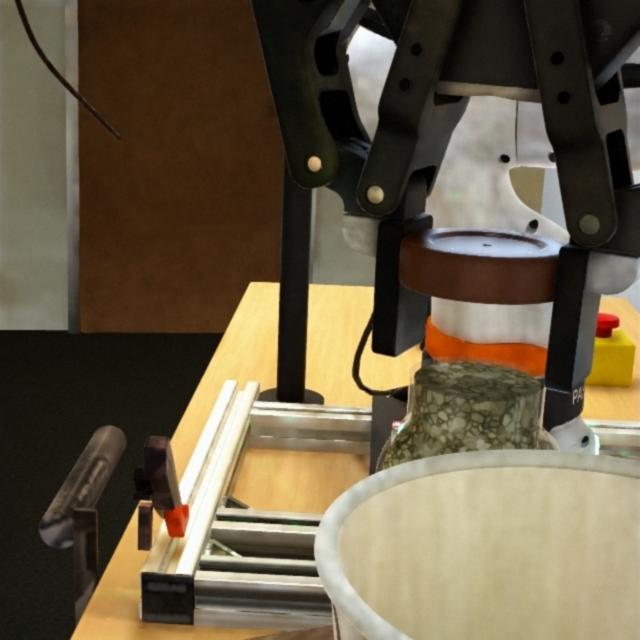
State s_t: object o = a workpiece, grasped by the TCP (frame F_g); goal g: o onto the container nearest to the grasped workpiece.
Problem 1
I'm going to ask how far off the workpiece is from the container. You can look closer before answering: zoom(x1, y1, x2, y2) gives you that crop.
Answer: zoom(330, 160, 620, 450)
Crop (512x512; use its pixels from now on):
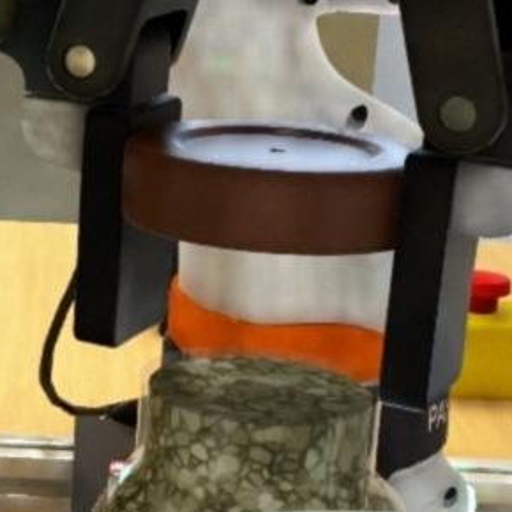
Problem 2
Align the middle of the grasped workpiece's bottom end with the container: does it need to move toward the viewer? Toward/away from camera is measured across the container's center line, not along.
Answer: no
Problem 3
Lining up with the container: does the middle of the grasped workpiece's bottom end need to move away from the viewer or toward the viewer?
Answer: away
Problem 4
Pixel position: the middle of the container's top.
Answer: [259, 380]
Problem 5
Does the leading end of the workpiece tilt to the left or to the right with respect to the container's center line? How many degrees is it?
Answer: 0 degrees
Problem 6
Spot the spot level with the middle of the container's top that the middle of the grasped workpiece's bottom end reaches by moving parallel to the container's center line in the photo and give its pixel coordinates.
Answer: [258, 384]
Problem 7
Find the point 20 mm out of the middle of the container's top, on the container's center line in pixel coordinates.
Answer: [270, 254]
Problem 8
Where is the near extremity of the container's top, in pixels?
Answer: [256, 418]
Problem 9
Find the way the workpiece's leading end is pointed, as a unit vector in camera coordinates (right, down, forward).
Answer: [-0.04, 0.97, 0.24]
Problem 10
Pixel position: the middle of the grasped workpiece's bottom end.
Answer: [271, 221]
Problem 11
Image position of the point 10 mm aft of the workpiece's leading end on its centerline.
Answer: [277, 155]
